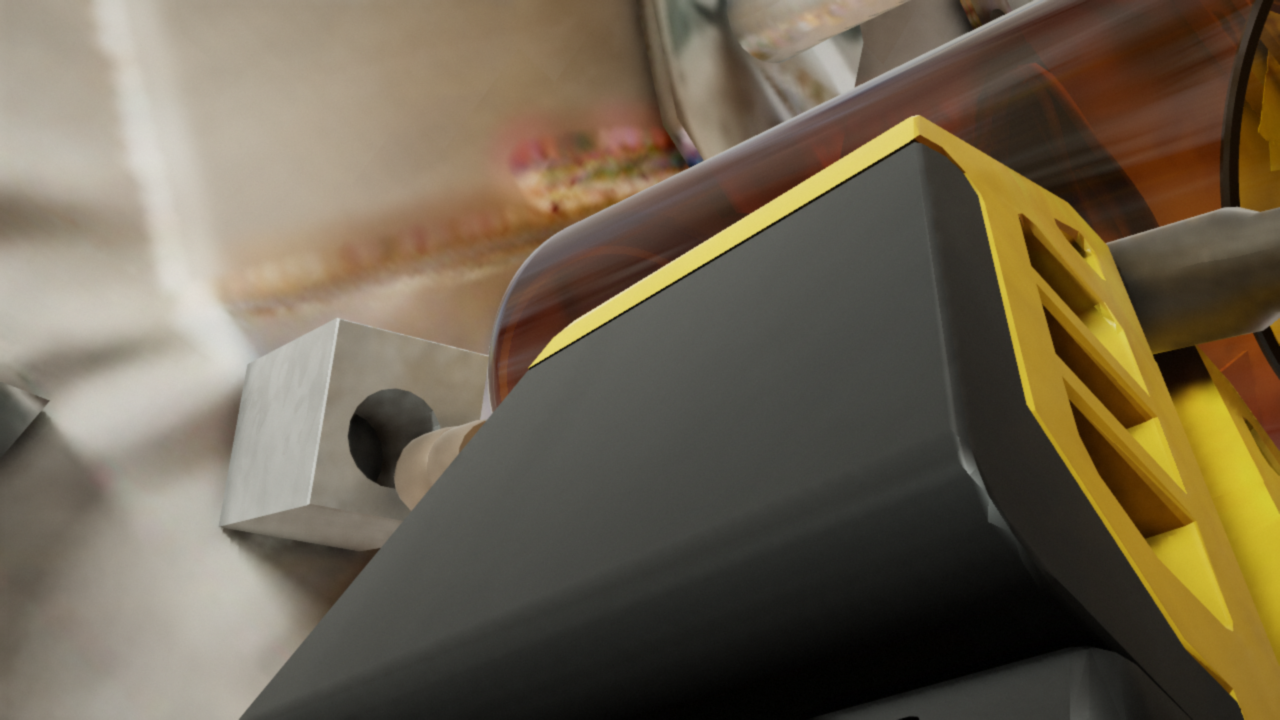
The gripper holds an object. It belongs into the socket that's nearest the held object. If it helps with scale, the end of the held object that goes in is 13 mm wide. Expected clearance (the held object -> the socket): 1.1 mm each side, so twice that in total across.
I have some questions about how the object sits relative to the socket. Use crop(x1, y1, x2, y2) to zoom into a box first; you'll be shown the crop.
crop(220, 250, 590, 620)
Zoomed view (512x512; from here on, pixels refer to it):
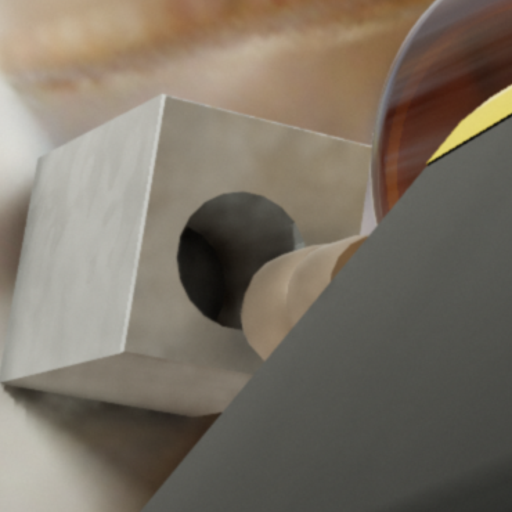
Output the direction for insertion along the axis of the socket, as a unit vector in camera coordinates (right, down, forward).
[-0.52, 0.16, 0.84]
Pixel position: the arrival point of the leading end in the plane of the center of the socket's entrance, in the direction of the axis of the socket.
[273, 320]
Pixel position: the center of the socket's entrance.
[243, 260]
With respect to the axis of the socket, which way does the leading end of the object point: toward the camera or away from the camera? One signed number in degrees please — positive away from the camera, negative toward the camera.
0
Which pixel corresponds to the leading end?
[279, 318]
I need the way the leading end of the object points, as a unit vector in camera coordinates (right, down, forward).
[-0.52, 0.17, 0.84]
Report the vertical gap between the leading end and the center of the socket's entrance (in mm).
1.7 mm
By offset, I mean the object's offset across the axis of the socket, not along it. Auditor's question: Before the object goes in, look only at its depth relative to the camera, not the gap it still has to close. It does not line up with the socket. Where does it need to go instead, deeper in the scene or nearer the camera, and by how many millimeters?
Nearer the camera, 1.6 mm
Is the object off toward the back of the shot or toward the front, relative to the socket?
Toward the back
